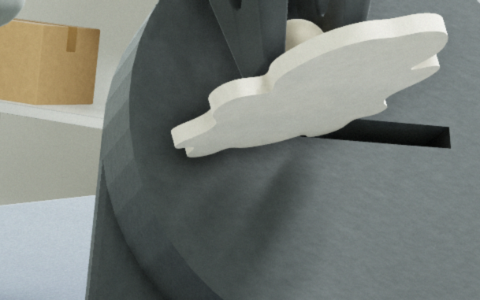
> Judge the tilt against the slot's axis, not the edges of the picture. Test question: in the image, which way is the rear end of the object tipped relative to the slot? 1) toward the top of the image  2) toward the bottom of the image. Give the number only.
2
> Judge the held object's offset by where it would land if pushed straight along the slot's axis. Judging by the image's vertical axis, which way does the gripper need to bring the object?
Up
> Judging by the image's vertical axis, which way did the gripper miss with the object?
Down
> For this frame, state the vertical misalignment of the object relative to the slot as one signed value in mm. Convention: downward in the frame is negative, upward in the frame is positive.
-5.9 mm
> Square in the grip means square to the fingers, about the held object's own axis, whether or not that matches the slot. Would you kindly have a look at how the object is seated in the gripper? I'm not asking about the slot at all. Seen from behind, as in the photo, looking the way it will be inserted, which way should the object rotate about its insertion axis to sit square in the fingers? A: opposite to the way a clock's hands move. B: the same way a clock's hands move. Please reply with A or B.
B
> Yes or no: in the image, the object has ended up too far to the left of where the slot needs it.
Yes
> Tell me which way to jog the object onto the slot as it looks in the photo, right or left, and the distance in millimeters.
Right, 22.8 millimeters
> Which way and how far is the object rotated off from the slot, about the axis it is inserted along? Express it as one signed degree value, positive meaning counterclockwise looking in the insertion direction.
+14°
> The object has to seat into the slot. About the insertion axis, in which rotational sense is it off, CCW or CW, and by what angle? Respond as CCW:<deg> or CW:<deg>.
CCW:14
